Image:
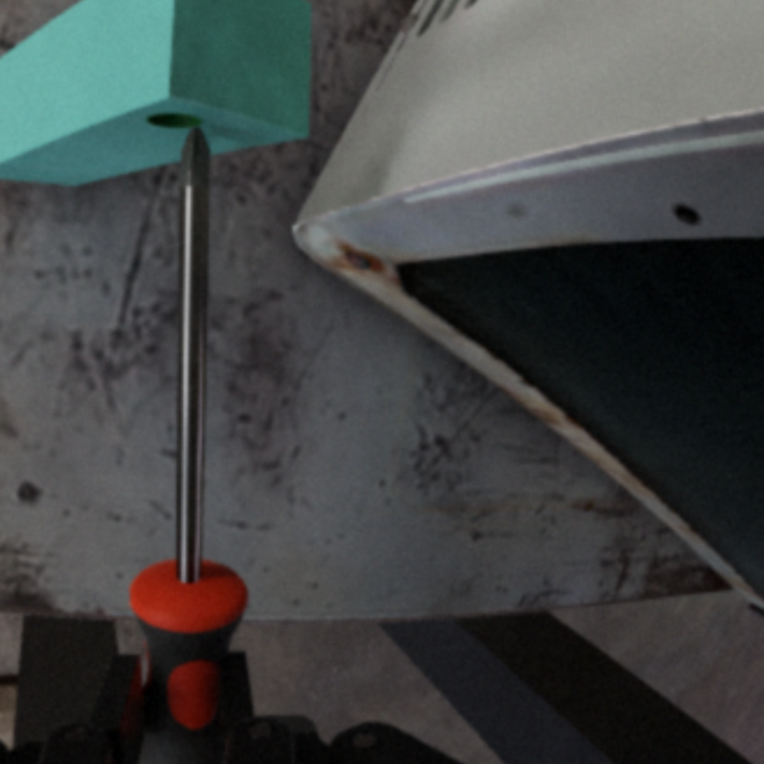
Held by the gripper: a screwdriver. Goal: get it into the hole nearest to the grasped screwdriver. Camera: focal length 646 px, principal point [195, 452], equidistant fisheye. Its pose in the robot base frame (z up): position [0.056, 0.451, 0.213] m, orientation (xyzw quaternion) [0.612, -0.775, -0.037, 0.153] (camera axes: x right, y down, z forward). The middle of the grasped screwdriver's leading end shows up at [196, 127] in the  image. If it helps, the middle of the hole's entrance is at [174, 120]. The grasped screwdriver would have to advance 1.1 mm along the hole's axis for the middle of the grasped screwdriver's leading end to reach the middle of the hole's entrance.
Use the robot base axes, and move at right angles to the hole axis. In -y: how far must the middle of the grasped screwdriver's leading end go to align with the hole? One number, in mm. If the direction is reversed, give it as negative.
-4.0

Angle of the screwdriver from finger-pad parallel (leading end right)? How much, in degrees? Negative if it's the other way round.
3.5

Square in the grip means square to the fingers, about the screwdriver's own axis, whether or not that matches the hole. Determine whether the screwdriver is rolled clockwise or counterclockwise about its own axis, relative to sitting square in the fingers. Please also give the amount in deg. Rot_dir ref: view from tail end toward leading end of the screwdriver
Can't tell exactly from this view: somewhere between 57.0 degrees clockwise and 22.0 degrees clockwise. A closer look or another angle would help.

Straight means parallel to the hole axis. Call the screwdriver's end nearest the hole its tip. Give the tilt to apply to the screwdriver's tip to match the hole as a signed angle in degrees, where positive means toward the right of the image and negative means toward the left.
+1.7°

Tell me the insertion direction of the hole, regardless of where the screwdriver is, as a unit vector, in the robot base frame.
[0.97, -0.25, 0.00]

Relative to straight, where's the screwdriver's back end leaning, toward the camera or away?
It's leaning away from the camera.

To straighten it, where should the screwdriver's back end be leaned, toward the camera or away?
It should be leaned toward the camera.

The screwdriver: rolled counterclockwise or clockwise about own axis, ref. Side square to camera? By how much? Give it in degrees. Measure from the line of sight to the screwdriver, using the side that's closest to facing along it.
Unclear from this view: somewhere between 40.0 degrees clockwise and 5.0 degrees clockwise. A closer look or another angle would help.

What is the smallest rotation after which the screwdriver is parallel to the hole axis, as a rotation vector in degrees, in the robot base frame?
[1, 6, -3]

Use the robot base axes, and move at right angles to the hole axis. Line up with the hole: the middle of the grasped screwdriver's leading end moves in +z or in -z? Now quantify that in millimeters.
-z, 0.4 mm
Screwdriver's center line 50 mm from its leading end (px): [191, 377]
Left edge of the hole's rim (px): [147, 120]
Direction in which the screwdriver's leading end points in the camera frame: [0.02, -0.94, -0.35]
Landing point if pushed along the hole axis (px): [196, 122]
